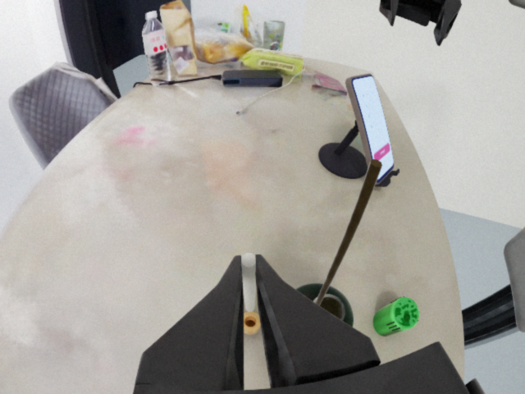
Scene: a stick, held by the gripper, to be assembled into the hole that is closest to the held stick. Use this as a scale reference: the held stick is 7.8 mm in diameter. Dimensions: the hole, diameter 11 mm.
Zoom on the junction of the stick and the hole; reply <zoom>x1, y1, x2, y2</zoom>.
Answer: <zoom>200, 260, 300, 360</zoom>
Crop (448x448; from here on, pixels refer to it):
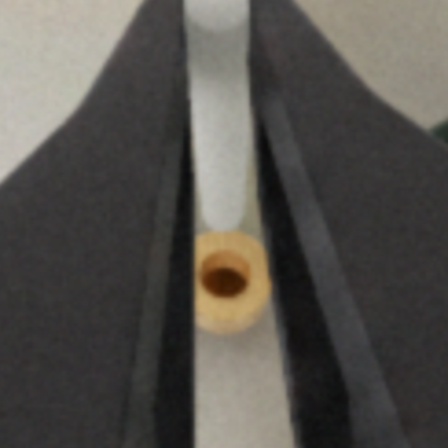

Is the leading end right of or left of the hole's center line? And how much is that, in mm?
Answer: left, 1 mm

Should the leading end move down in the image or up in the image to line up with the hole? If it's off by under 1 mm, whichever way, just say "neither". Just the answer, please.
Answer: down

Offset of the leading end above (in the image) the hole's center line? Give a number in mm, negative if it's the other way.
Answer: +8

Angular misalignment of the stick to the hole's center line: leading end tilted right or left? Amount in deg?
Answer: right, 1 degree
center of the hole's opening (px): (224, 274)
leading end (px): (223, 213)
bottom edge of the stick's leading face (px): (222, 232)
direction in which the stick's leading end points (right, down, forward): [-0.04, 0.64, 0.76]
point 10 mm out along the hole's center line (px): (225, 266)

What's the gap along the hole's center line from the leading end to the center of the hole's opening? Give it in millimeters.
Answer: Can't tell exactly from nearly end-on: roughly 19 to 43 mm. A side view would help.
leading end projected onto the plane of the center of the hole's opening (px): (222, 237)
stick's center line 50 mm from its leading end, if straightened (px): (224, 141)
